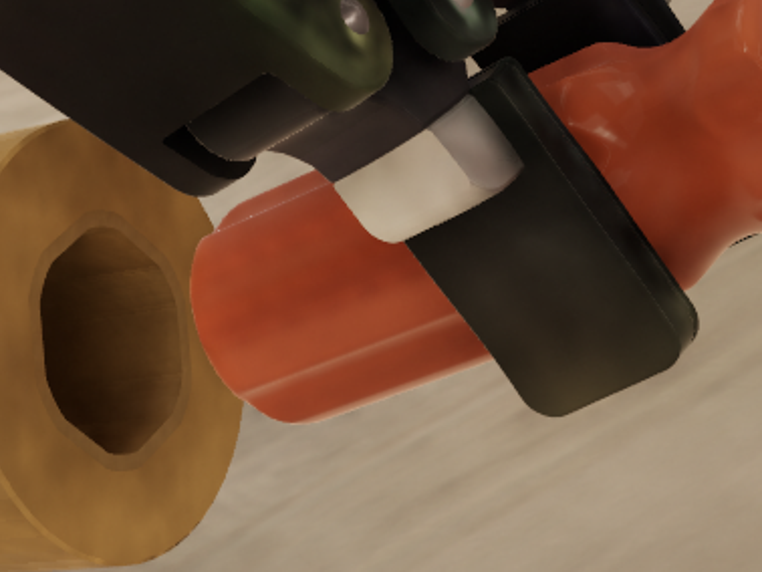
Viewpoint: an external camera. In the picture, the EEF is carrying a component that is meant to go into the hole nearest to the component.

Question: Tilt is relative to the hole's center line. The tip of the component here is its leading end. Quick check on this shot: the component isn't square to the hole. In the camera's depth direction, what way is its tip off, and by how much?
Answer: Away from the camera, 4°
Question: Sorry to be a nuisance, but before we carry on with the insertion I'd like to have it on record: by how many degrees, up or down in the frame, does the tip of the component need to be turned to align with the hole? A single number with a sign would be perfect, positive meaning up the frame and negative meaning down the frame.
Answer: +11°
